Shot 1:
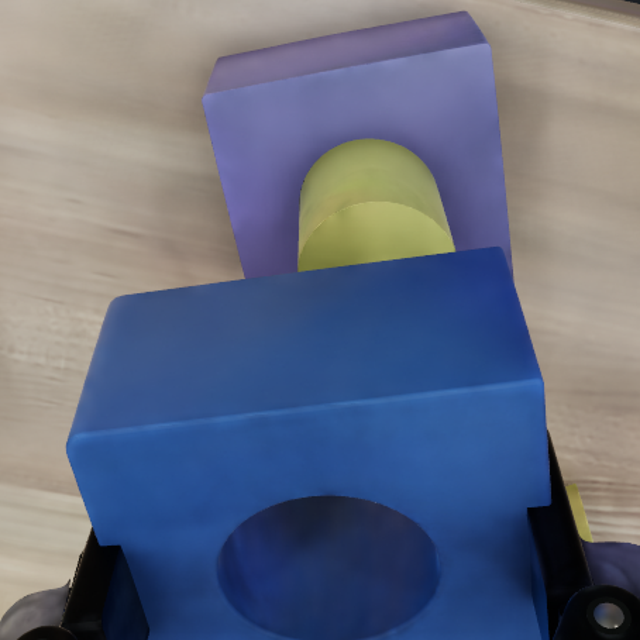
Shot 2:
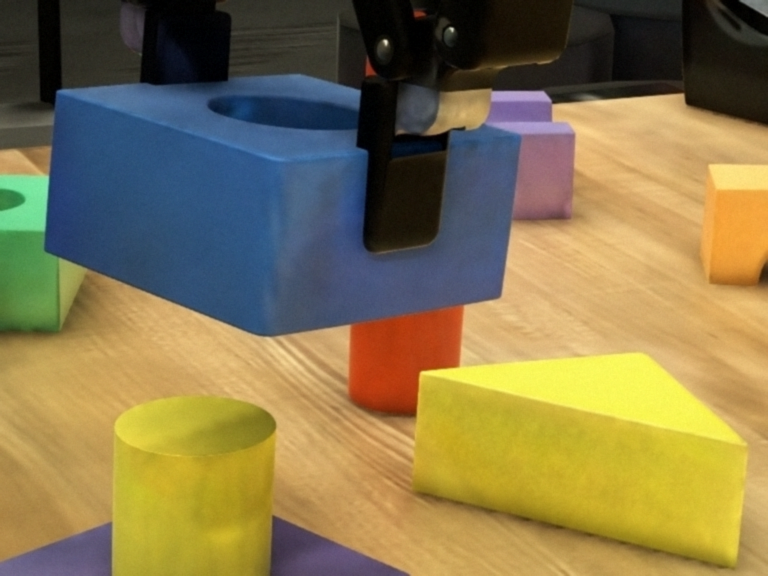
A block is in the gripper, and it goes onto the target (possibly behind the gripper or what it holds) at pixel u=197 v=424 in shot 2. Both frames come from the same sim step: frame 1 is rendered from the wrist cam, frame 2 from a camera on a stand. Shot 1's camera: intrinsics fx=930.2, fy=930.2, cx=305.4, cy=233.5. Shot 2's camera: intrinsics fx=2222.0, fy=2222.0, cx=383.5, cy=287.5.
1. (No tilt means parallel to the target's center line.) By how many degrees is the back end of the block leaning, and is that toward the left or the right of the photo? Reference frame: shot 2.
5°, toward the right.
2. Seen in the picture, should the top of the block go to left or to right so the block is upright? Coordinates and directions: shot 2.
left
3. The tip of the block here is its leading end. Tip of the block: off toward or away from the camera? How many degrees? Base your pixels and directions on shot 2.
Toward, 3°
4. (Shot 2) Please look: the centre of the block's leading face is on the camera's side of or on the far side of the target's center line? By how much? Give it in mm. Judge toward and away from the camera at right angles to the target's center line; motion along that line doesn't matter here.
2.4 mm to the camera's side
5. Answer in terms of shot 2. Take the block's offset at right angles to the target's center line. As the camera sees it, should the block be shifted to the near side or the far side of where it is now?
the far side
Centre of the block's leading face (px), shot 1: [328, 422]
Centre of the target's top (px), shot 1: [377, 277]
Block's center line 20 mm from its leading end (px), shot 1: [329, 496]
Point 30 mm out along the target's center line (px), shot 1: [385, 345]
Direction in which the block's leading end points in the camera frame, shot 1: [0.02, -0.52, 0.86]
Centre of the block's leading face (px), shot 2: [275, 275]
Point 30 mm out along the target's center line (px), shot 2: [196, 302]
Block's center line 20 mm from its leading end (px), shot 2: [284, 189]
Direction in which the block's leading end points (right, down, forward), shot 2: [-0.11, 0.96, 0.25]
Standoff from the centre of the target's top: 37.4 mm
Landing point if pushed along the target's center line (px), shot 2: [274, 427]
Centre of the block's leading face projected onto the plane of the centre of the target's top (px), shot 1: [327, 327]
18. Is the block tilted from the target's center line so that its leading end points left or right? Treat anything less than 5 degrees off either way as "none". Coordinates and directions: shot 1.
none
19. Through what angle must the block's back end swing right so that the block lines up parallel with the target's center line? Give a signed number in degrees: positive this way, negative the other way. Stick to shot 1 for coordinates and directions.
1
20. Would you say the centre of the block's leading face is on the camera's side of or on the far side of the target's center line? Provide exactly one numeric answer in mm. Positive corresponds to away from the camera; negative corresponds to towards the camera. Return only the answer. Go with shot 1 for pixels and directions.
13.2
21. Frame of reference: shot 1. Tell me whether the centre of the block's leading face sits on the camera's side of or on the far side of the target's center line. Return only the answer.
Far side
